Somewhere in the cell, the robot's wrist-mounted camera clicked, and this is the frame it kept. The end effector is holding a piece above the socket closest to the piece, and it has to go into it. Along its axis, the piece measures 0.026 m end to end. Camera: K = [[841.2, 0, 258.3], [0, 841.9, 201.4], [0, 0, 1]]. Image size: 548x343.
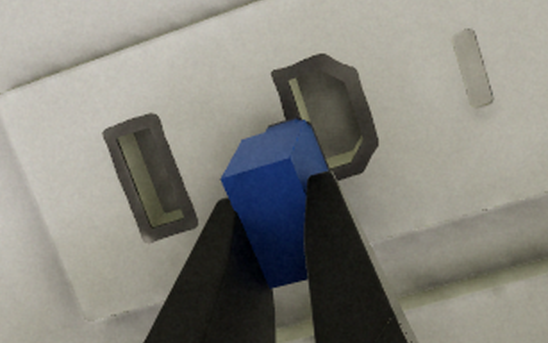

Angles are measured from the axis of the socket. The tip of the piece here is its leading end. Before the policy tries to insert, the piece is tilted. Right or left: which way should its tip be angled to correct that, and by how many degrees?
Left, 3 degrees
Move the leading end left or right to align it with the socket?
Right
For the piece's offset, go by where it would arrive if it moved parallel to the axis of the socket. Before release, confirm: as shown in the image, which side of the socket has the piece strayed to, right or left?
Left
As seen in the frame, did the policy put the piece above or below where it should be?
Below
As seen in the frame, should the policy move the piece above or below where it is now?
Above
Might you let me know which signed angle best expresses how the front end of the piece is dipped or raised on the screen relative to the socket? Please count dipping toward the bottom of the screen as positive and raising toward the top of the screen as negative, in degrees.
-11°
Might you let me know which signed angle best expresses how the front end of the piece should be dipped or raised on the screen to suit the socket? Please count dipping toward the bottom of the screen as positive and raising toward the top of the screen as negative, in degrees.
+11°
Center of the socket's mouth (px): (328, 119)
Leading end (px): (303, 159)
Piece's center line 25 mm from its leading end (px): (281, 222)
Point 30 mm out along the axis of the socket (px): (315, 153)
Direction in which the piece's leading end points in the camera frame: [0.19, -0.45, 0.87]
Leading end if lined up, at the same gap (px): (327, 122)
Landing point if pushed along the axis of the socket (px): (305, 155)
